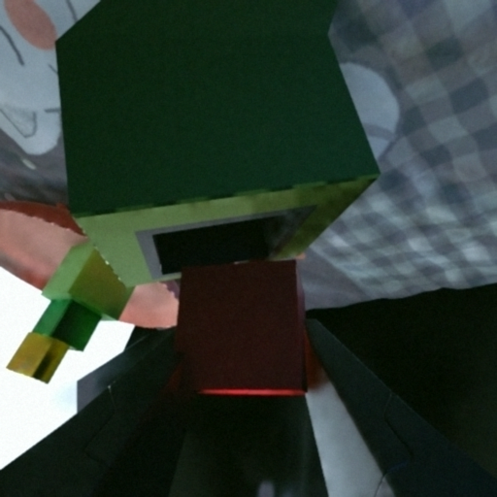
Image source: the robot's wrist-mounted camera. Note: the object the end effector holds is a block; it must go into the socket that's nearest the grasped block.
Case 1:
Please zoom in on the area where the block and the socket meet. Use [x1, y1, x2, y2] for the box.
[80, 200, 360, 480]
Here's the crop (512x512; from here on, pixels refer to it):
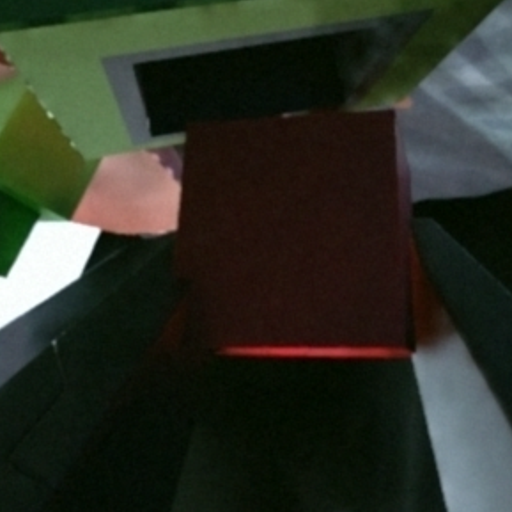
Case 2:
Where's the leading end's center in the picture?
[309, 149]
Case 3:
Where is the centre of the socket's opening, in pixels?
[261, 87]
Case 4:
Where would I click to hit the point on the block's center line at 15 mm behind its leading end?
[308, 245]
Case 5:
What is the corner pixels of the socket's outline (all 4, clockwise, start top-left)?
[131, 63], [405, 22], [345, 103], [151, 137]
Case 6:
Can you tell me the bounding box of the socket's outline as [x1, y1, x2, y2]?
[131, 22, 405, 137]
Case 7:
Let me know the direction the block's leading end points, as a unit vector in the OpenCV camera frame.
[0.01, -0.91, 0.41]
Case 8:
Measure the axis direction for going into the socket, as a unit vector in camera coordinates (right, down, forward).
[-0.23, -0.93, 0.28]
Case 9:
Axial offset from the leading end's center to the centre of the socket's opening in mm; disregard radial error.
7.3 mm
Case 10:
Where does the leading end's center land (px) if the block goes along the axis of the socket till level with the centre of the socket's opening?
[299, 107]
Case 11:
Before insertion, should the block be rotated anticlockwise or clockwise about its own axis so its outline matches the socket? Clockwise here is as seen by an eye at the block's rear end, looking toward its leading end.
Clockwise
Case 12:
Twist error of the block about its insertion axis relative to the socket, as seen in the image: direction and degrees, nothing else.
counterclockwise 22°
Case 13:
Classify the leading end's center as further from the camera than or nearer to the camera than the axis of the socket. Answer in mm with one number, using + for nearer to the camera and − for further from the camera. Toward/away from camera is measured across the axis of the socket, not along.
-14.9
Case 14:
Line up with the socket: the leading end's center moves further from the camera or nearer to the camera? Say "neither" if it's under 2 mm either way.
Nearer
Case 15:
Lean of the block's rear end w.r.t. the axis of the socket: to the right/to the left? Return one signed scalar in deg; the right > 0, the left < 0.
-14
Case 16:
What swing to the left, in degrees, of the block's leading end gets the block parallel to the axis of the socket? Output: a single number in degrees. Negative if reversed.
14
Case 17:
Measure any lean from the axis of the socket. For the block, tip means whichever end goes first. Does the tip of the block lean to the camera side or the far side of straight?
It leans to the far side, by 8°.
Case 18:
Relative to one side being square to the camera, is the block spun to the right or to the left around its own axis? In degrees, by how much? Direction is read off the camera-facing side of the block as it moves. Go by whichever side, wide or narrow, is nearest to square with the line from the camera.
13° left
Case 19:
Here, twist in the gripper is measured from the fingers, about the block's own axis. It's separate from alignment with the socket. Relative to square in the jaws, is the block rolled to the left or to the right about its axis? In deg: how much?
11° left
